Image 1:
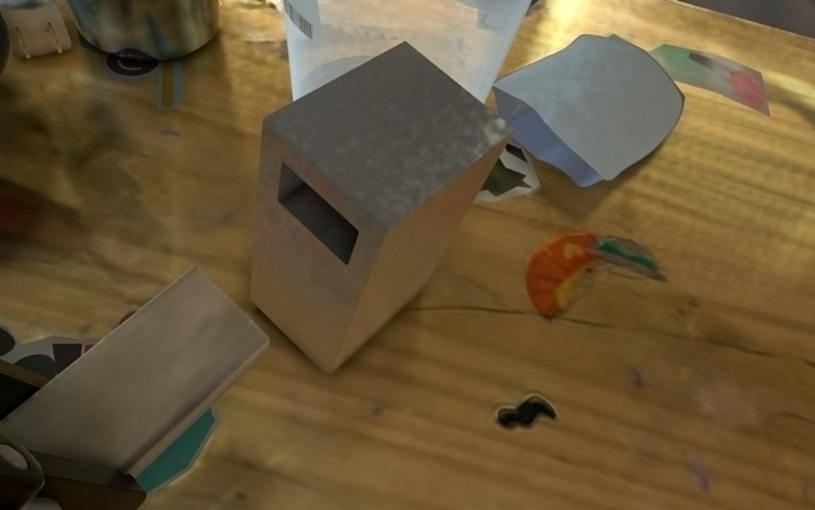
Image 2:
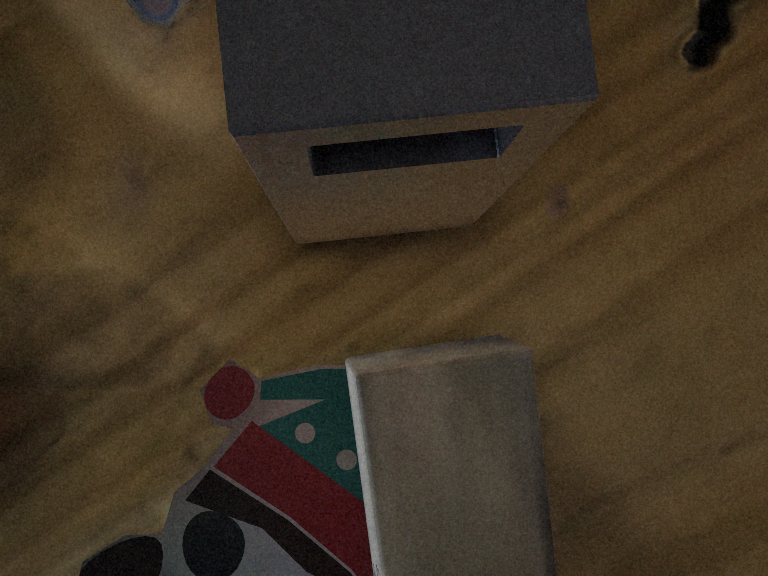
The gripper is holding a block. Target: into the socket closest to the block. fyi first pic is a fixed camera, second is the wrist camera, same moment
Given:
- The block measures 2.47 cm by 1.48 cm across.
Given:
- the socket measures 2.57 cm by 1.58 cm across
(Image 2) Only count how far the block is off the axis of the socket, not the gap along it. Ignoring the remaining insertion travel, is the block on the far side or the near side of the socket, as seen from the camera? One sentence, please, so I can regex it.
It is on the far side.

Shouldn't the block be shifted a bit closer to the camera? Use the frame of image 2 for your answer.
Yes

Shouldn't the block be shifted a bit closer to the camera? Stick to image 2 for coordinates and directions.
Yes

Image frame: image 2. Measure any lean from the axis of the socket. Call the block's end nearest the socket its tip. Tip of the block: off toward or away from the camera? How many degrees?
Toward, 9°

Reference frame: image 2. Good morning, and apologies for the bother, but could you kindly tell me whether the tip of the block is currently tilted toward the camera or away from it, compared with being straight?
Toward
